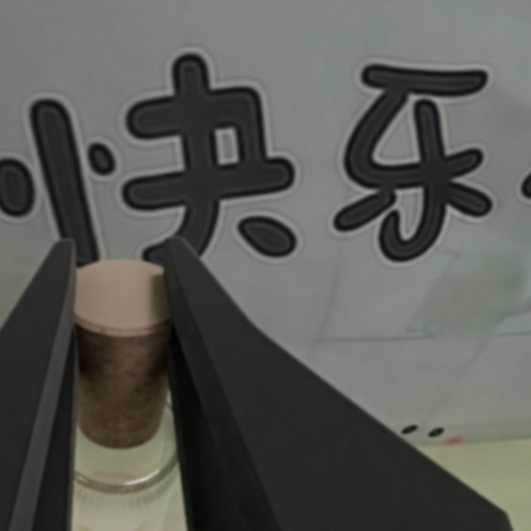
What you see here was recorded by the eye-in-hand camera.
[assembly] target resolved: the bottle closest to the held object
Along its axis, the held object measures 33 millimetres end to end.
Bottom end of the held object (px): (119, 422)
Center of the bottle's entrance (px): (117, 432)
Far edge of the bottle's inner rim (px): (120, 388)
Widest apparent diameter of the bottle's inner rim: 108 px
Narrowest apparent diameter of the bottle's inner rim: 89 px
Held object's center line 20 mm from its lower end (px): (121, 349)
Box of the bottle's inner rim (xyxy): [63, 388, 171, 479]
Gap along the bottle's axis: 0.29 cm
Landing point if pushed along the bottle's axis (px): (118, 428)
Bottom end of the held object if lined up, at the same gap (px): (117, 425)
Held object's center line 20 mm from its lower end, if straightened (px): (123, 369)
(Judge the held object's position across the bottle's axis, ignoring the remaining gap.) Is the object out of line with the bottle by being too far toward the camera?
No
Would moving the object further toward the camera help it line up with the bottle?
Yes
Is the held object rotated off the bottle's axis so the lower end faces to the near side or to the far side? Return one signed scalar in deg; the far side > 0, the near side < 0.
-14
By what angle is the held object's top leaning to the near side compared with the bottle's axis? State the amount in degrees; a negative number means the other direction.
-14
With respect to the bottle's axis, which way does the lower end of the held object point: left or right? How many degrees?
1° right
